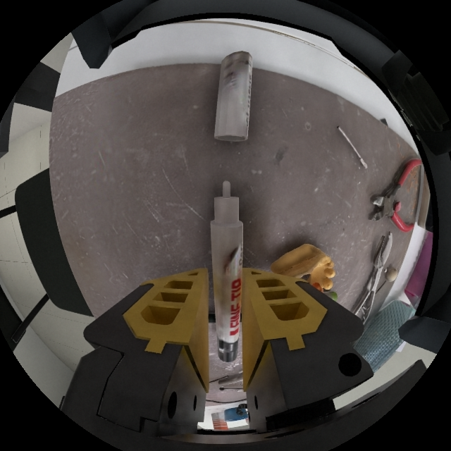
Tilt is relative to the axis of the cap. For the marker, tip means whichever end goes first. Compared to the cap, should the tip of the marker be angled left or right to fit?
Right.
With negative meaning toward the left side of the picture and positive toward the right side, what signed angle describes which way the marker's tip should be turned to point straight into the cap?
+5°
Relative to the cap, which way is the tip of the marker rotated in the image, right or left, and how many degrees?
Left, 5 degrees
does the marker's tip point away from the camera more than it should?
yes
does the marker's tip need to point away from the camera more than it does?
no
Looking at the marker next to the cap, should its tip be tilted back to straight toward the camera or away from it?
Its tip should be tilted back toward the camera.
